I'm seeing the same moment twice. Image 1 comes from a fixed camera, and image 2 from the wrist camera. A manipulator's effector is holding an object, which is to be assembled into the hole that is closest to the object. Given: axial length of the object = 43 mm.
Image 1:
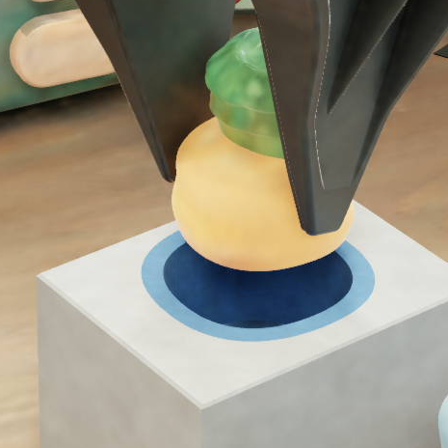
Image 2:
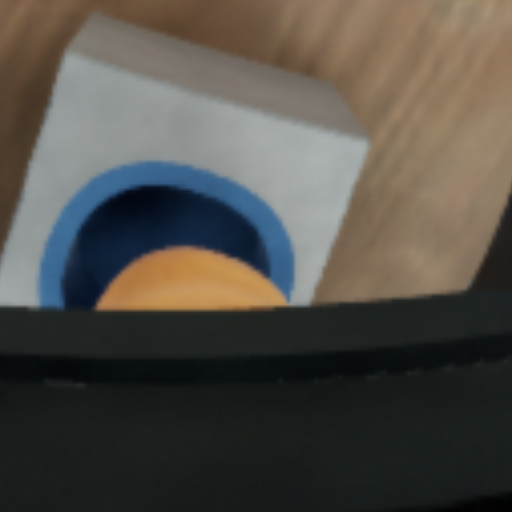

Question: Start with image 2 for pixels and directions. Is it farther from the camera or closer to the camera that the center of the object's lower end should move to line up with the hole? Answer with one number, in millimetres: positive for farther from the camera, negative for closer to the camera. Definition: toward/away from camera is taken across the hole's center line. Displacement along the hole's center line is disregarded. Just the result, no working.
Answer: -7.9
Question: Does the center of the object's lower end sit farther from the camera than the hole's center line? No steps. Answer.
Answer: yes
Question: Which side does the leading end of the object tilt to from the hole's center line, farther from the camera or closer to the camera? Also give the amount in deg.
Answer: closer, 1 degree
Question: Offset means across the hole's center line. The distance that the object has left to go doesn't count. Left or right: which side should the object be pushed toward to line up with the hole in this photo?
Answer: left
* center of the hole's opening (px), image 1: (257, 274)
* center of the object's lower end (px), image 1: (260, 227)
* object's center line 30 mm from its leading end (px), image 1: (267, 105)
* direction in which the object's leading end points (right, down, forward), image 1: [-0.04, 0.86, 0.51]
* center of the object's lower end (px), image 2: (190, 332)
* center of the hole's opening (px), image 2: (165, 282)
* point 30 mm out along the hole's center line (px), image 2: (160, 358)
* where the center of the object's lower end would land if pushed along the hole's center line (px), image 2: (190, 318)
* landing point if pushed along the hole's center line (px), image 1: (260, 250)
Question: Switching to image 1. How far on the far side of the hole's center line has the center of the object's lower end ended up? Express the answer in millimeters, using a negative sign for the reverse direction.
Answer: 9.3
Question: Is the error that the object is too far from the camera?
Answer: Yes
